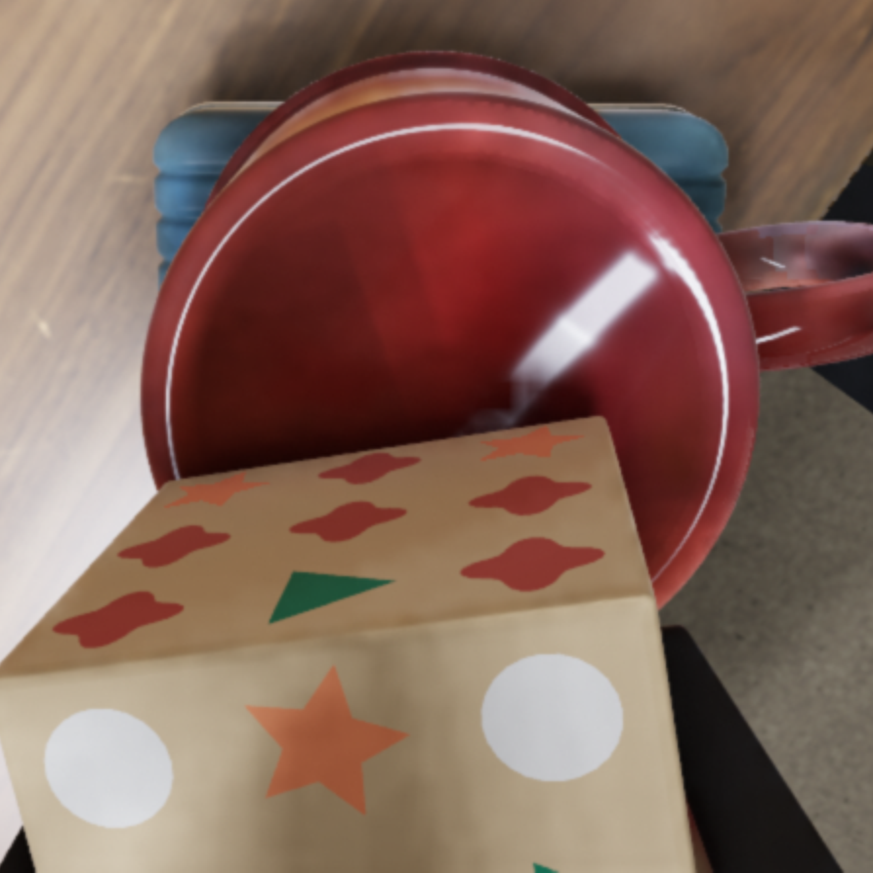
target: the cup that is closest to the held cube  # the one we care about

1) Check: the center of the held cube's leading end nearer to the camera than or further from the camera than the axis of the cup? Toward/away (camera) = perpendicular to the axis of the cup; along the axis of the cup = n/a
further
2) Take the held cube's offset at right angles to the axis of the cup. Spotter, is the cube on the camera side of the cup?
No
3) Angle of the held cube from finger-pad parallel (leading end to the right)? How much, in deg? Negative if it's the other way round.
-0.1
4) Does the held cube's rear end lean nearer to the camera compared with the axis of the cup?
yes
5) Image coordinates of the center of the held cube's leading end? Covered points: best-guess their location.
[418, 653]
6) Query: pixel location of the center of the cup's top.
[449, 414]
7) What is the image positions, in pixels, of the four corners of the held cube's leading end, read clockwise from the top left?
[163, 478], [605, 411], [667, 823], [254, 864]
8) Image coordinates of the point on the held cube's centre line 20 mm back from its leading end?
[404, 729]
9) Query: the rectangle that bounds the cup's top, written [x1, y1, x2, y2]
[139, 95, 761, 692]
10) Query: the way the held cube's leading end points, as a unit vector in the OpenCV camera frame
[0.12, -0.24, 0.96]
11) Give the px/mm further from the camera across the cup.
7.4
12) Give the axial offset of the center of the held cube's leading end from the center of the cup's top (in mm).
7
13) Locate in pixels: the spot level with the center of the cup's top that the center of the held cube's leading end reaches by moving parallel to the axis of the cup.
[417, 627]
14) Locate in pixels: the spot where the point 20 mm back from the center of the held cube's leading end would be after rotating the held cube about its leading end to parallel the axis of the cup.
[422, 733]
